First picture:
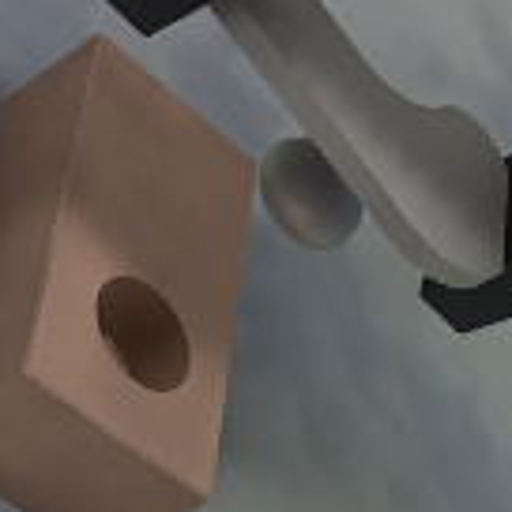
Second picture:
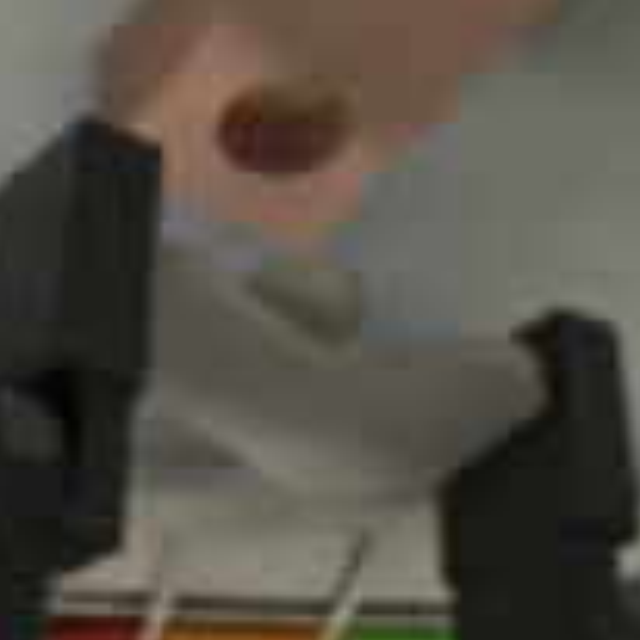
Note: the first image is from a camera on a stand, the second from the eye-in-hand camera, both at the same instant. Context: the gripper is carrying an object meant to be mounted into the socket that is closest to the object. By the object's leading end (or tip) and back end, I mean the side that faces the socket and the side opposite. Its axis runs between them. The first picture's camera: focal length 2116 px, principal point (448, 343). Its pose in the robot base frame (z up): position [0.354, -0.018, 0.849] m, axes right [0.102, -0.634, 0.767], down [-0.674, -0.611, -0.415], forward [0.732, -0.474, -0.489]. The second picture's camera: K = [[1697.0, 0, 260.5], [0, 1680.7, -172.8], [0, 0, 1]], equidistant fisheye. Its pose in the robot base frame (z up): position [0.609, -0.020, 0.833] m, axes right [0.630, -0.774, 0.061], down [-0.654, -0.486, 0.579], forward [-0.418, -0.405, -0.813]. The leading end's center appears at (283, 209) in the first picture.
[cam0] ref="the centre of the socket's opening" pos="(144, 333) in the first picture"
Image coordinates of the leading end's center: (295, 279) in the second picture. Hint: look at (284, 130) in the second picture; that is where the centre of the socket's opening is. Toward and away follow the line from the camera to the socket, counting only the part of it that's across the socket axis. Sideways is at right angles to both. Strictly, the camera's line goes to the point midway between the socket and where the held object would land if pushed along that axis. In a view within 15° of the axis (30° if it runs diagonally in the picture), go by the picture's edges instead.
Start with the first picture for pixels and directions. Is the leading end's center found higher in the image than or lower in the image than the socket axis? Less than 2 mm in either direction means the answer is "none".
higher
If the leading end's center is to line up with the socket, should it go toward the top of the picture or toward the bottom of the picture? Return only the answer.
down
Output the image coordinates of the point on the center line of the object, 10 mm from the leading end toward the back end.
(356, 166)
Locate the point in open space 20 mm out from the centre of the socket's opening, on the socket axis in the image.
(278, 253)
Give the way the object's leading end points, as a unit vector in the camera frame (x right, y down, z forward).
[-0.77, 0.41, 0.48]
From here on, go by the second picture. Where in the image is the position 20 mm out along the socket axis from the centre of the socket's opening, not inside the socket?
(299, 280)
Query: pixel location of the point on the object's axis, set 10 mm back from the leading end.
(305, 366)
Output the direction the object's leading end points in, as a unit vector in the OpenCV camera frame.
[-0.07, -0.58, 0.81]
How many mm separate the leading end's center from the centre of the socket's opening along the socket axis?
22.8 mm
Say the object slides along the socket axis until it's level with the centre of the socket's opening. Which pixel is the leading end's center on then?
(278, 105)
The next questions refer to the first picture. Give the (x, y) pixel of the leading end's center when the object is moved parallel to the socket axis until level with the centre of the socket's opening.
(130, 302)
